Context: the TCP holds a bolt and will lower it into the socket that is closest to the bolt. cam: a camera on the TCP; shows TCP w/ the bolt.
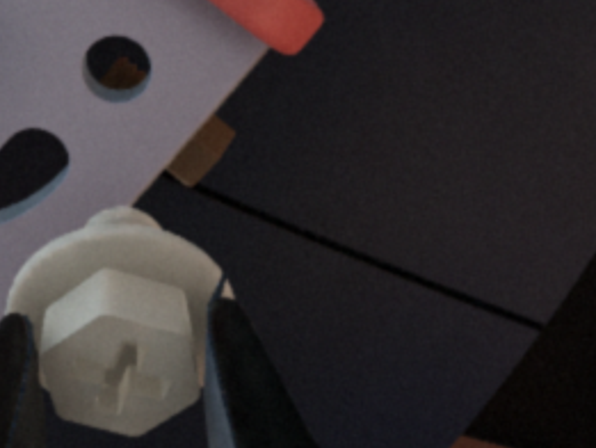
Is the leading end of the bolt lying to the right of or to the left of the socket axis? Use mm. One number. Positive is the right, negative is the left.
7.1
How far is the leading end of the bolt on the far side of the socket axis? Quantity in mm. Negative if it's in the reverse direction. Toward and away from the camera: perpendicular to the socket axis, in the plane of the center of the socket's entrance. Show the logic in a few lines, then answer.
Leading end at x=120, y=236, socket at x=116, y=69
Gap along the axis ≈ 46.7 mm
Pushed straight in, it lands at x=134, y=138
Its miss has a component of 64.4 px further from the camera
Scale that way ≈ 4.21 px/mm
Offset = 64.4 / 4.21 = 15.3 mm
Answer: 15.3
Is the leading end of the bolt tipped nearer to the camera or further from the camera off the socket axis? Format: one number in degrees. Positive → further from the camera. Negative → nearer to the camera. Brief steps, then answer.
If it were straight, the bolt would be seen about 29° from end-on
It's seen about 30° from end-on
Its tail end leans 30 - 29 = 1° further from the camera, so its leading end points nearer to the camera
Answer: -1
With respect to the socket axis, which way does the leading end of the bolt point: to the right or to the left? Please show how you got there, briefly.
Leading end at x=120, y=236
30 mm back along its center line: x=118, y=343
If it were straight, that would be at x=105, y=337
The difference has a component of 13.8 px to the right
At about 7.26 px/mm, that's 13.8 / 7.26 = 1.9 mm
Its tail end leans asin(1.9 / 30) = 4° that way, so its leading end points to the left
Answer: left
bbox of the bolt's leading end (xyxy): [83, 203, 157, 267]
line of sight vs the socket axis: 17°
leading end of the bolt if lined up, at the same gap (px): x=94, y=148
